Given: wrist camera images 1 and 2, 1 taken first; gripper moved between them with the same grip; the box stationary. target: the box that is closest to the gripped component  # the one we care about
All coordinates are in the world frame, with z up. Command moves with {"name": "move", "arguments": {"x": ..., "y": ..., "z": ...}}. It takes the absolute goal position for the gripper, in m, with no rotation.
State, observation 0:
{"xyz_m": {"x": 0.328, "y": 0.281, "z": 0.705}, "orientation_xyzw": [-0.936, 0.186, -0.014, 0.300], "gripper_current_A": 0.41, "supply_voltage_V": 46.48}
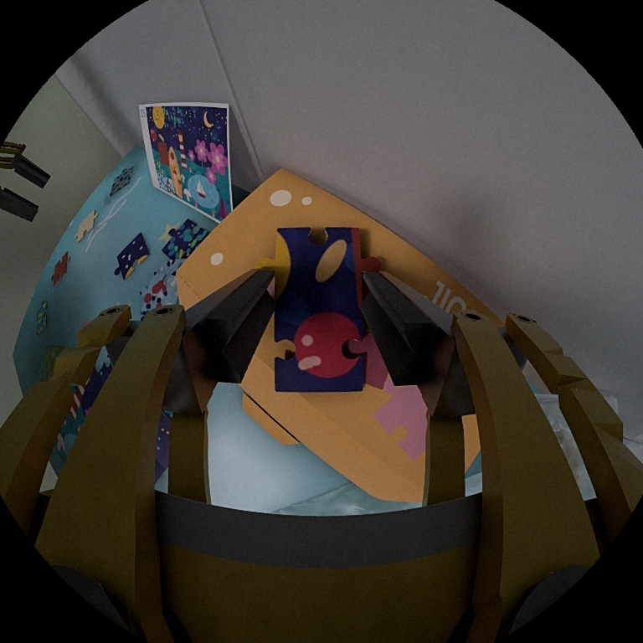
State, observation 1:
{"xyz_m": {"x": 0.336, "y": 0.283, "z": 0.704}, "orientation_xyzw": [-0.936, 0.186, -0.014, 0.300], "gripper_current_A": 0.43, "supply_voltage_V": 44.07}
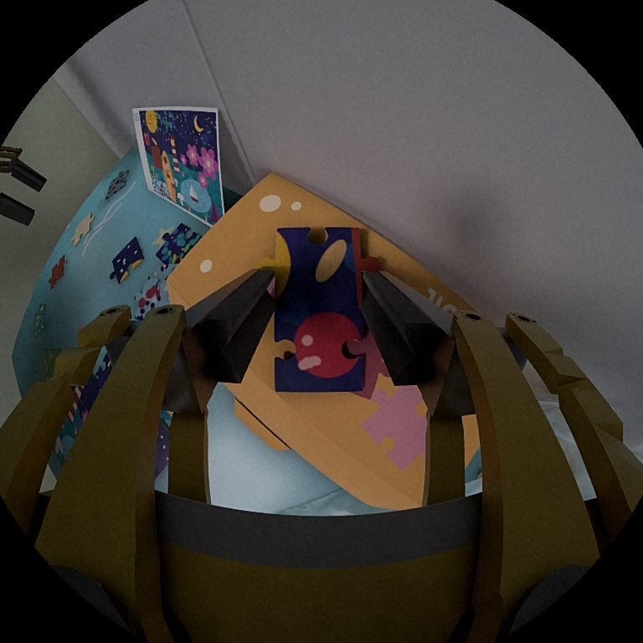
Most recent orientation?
[-0.936, 0.186, -0.014, 0.300]
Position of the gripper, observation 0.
{"x": 0.328, "y": 0.281, "z": 0.705}
